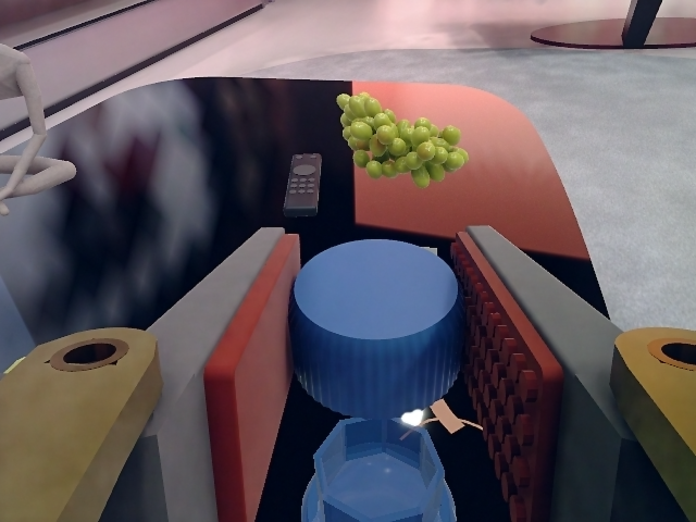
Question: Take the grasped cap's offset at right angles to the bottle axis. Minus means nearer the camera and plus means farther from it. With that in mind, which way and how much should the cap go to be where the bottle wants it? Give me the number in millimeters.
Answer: -9 mm
